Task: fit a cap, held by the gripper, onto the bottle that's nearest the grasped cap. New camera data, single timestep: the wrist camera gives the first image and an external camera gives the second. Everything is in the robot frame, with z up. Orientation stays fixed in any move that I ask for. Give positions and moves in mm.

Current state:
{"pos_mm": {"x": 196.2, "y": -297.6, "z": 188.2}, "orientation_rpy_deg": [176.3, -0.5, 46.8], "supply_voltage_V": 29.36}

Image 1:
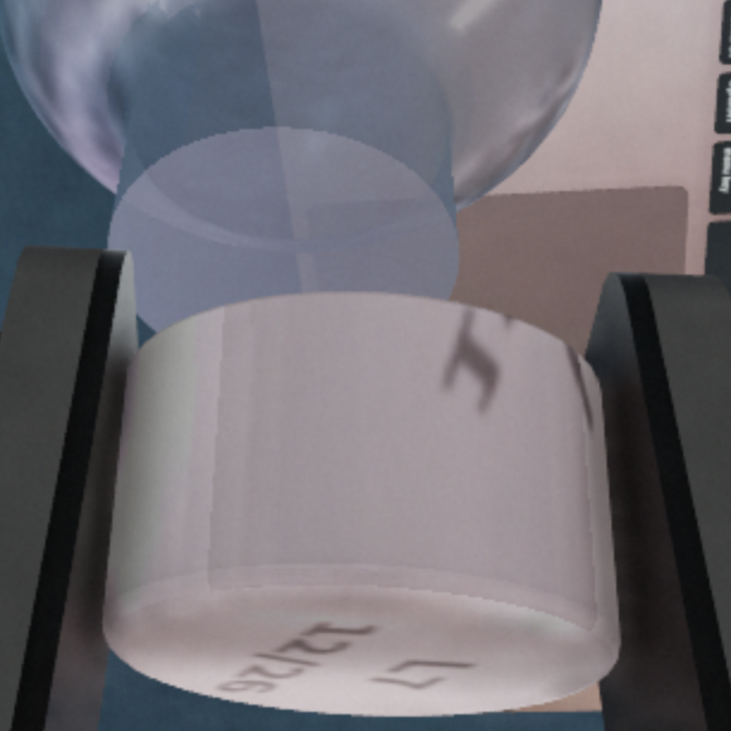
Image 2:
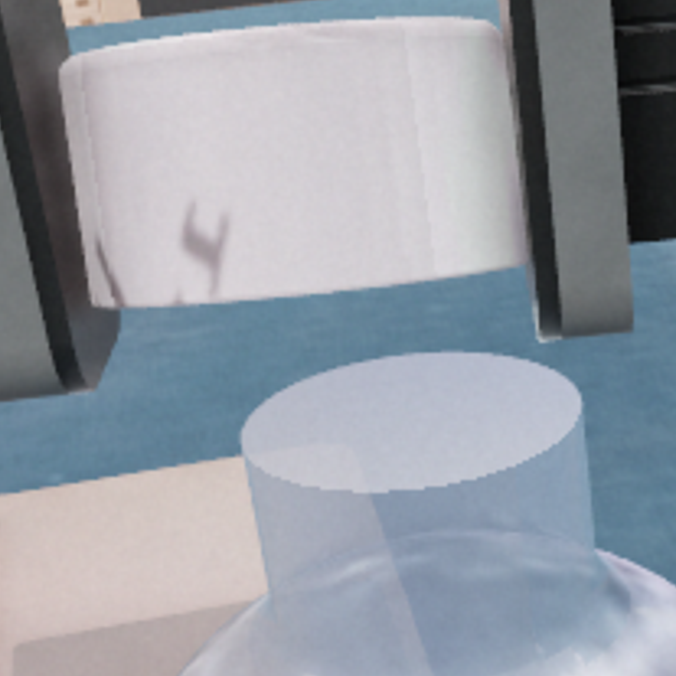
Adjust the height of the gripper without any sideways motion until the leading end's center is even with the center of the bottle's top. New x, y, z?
{"x": 196.2, "y": -297.6, "z": 177.3}
